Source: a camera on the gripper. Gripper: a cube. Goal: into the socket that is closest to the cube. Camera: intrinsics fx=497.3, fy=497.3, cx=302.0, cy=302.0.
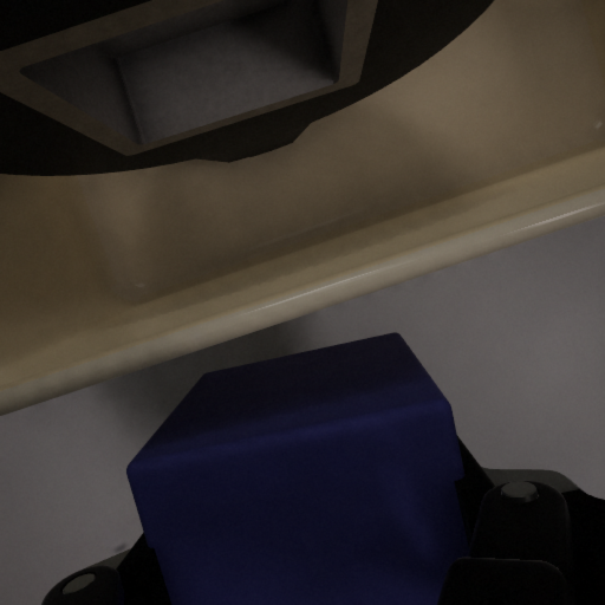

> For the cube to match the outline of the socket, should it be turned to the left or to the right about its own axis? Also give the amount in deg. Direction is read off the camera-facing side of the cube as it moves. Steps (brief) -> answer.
Across its leading end, its midline runs from [171, 408] to [418, 355]
Matched to the socket, that would run from [170, 408] to [418, 355]
So it's rolled about 1° to the left
Answer: 1° right

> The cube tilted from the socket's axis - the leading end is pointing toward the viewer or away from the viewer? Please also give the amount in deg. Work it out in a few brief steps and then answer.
If it were straight, the cube would be seen about 103° from end-on
It's seen about 106° from end-on
Its back end leans 106 - 103 = 3° away from the viewer, so its leading end points toward the viewer
Answer: 3° toward

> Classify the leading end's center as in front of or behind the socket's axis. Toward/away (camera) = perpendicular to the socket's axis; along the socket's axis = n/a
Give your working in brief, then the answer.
Leading end at [292, 382], socket at [216, 77]
Gap along the axis ≈ 72.2 mm
Pushed straight in, it lands at [199, 76]
Its miss has a component of 5.9 px toward the viewer
Scale that way ≈ 1.78 px/mm
Offset = 5.9 / 1.78 = 3.3 mm
Answer: In front

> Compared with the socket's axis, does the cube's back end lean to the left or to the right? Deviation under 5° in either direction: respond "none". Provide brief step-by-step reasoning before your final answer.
Leading end at [292, 382]
50 mm back along its center line: [338, 573]
If it were straight, that would be at [351, 576]
The difference has a component of 11.7 px to the left
At about 4.09 px/mm, that's 11.7 / 4.09 = 2.9 mm
Its back end leans asin(2.9 / 50) = 3° that way, so its leading end points to the right
Answer: none

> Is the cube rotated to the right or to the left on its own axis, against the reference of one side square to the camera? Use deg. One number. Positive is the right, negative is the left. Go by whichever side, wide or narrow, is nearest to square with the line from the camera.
-8

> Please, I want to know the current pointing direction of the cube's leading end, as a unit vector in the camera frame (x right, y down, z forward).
[-0.22, -0.97, -0.13]
